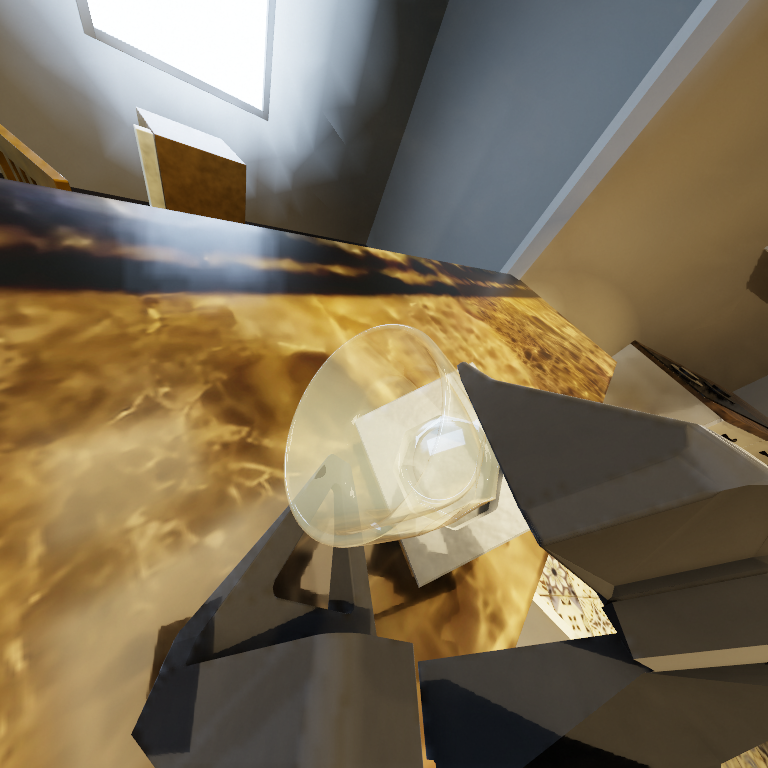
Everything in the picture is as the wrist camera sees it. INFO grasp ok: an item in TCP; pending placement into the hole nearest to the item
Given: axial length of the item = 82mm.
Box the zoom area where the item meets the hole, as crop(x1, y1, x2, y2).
crop(310, 310, 650, 650)
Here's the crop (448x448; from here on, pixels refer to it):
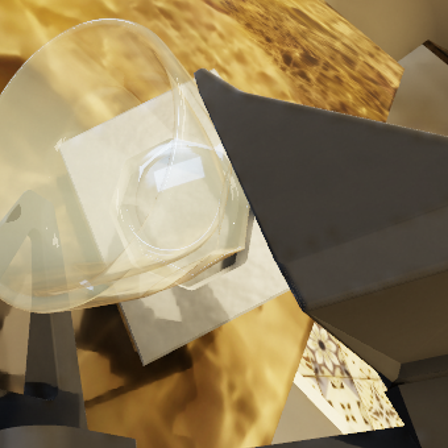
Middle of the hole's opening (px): (179, 206)
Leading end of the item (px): (181, 198)
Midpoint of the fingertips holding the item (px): (112, 147)
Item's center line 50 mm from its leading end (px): (117, 168)
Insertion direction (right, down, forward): [0.20, 0.47, 0.86]
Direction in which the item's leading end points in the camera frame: [0.62, 0.41, 0.67]
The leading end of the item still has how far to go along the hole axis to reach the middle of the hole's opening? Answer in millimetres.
Can't tell exactly from nearly end-on: roughly 6 to 24 mm. A side view would help.
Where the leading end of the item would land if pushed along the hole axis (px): (180, 206)
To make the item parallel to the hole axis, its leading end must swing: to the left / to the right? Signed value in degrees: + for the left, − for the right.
26.8
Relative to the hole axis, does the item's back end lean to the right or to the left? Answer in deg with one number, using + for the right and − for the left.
-26.8
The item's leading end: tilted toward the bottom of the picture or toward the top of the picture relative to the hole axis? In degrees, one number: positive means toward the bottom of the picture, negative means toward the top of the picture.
2.6
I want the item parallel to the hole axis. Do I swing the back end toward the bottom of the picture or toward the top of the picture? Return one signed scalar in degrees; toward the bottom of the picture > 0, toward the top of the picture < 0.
2.6
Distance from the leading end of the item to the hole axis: 0 mm
